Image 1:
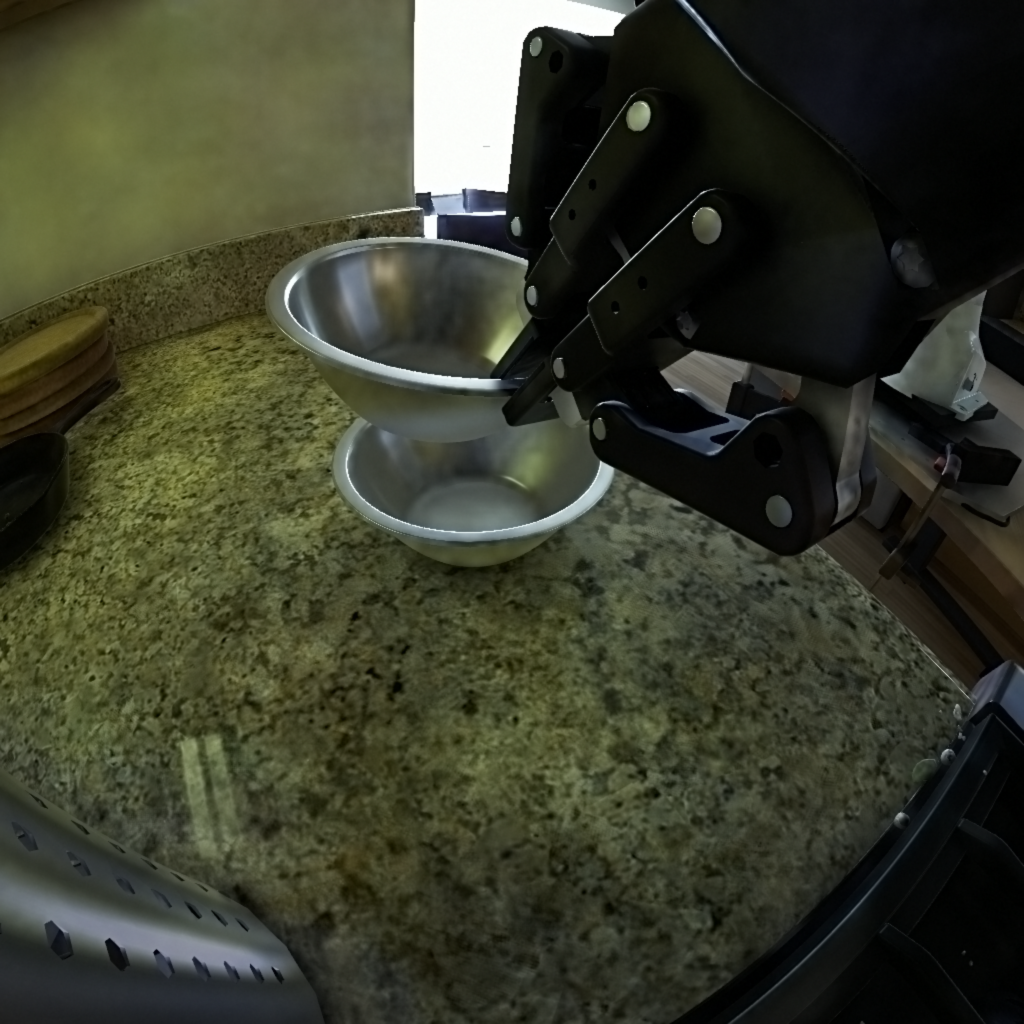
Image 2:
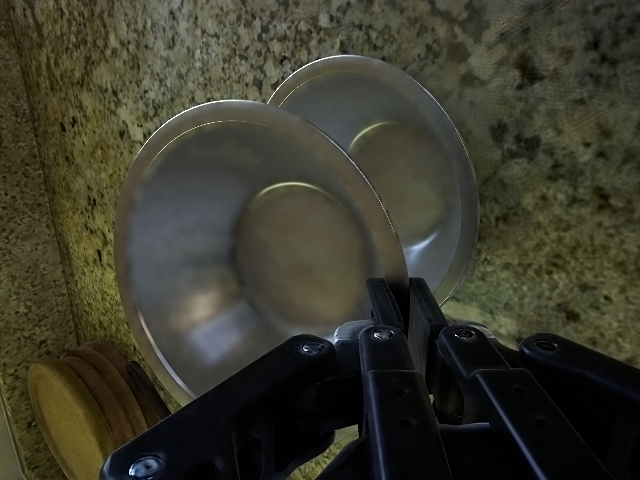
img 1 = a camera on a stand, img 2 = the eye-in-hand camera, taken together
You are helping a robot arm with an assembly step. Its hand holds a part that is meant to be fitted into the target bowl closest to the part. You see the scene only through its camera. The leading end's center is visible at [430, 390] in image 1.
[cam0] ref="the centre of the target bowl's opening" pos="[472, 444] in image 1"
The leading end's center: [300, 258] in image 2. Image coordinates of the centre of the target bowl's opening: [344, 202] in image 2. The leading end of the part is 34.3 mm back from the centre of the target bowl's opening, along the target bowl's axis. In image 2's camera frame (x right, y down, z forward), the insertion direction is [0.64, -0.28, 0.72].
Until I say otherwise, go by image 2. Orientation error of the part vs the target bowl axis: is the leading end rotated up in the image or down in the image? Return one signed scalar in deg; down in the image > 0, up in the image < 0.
1
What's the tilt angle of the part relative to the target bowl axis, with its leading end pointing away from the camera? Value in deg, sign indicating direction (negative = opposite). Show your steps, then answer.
Leading end at [300, 258]
30 mm back along its center line: [263, 274]
If it were straight, that would be at [253, 280]
The difference has a component of 9.5 px toward the camera
At about 1.46 px/mm, that's 9.5 / 1.46 = 6.5 mm
Its back end leans asin(6.5 / 30) = 13° that way, so its leading end points away from the camera
So: 13
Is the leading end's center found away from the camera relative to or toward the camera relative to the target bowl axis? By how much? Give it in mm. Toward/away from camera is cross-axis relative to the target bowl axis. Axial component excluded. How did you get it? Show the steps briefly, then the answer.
Image 2: leading end at [300, 258], target bowl at [344, 202]
Image 1: leading end at [430, 390], target bowl at [472, 444]
Let g be the gap along the axis, d the offset away from image 2's camera, and s the offset downward in image 2
s ≈ 17.4 mm
In image 2 it looks 28.7 mm out along the axis: 0.64 g + 0.77 d - 0.04 s = 28.7
In image 1 it looks -18.3 mm across the axis (right is positive): -0.8 d - 0.61 s = -18.3
Solving: g = 34.4 mm, d = 9.6 mm
So: Away, 9.6 mm
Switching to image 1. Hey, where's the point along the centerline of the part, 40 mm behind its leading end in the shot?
[444, 310]
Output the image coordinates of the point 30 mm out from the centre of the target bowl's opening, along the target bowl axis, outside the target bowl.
[471, 390]
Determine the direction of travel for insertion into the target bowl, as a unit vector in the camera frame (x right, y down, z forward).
[-0.02, 0.76, 0.65]
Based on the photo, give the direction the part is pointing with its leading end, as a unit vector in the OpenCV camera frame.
[-0.22, 0.68, 0.70]
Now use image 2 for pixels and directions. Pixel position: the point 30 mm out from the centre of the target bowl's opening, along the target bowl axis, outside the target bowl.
[305, 216]
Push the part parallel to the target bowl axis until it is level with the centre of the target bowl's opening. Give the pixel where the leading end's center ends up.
[343, 238]
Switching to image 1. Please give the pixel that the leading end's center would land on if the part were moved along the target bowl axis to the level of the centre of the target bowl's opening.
[435, 454]
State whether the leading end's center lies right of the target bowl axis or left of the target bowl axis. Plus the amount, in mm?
Left, 18.6 mm
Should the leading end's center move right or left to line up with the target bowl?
Right
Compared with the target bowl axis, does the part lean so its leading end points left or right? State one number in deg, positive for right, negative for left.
-11
